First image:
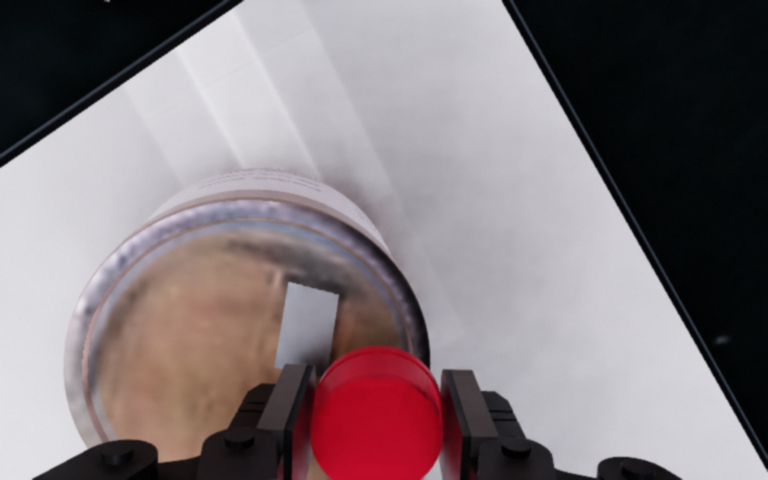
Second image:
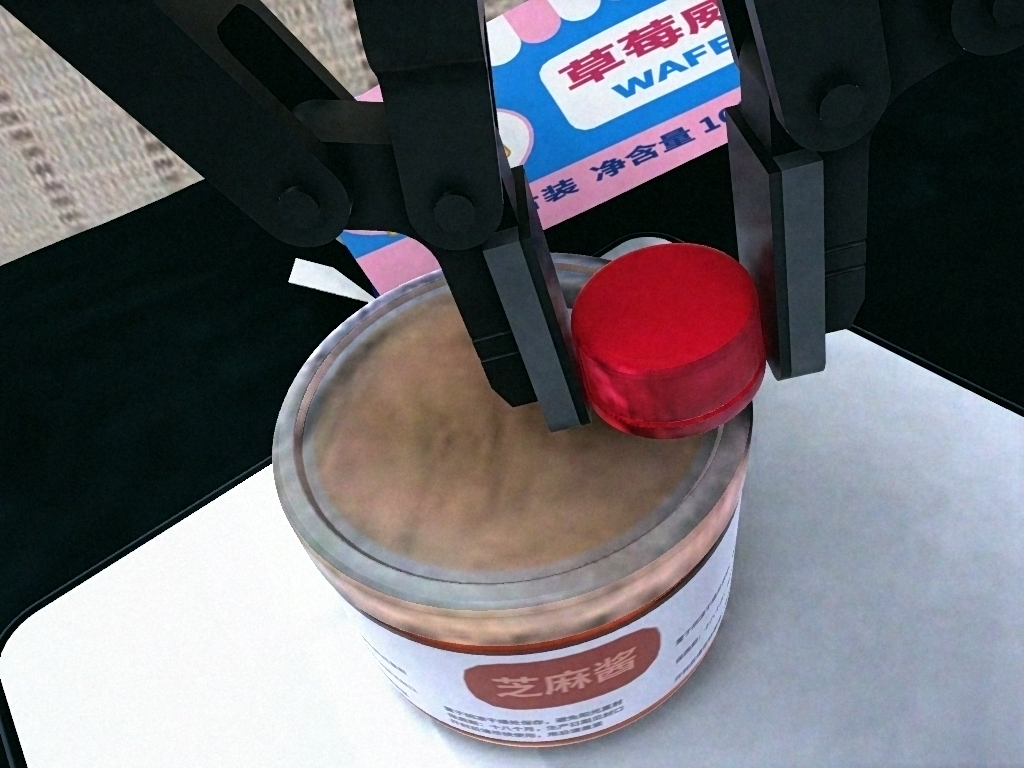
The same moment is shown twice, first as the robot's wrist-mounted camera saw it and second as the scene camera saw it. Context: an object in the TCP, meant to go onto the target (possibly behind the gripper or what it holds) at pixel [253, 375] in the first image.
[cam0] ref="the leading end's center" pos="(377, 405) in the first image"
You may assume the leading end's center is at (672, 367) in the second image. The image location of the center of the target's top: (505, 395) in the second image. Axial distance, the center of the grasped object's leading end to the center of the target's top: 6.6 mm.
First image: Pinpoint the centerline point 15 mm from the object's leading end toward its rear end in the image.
(376, 439)
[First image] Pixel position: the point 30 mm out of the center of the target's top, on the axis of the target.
(245, 444)
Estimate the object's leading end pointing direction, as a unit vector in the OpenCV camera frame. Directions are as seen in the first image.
[0.01, -0.25, 0.97]
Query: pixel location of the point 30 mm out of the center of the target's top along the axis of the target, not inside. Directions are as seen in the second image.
(476, 261)
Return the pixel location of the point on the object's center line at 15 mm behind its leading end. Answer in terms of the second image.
(659, 301)
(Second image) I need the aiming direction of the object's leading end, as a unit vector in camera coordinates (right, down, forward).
[0.28, 0.67, 0.69]
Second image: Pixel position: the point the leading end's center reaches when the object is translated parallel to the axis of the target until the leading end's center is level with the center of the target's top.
(672, 394)
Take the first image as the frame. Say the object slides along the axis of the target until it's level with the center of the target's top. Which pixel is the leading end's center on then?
(374, 392)
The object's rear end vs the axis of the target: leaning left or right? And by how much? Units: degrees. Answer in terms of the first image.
left, 8 degrees
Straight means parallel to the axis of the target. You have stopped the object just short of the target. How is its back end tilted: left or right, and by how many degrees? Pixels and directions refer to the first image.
Left, 8°
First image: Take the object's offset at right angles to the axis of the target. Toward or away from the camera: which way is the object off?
Away from the camera
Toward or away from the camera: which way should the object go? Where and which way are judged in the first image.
Toward the camera
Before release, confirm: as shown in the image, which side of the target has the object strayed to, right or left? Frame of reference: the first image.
Right
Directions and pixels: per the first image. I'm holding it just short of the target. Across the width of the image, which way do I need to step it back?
To the left.
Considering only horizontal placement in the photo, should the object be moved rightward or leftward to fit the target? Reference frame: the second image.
It should be moved leftward.
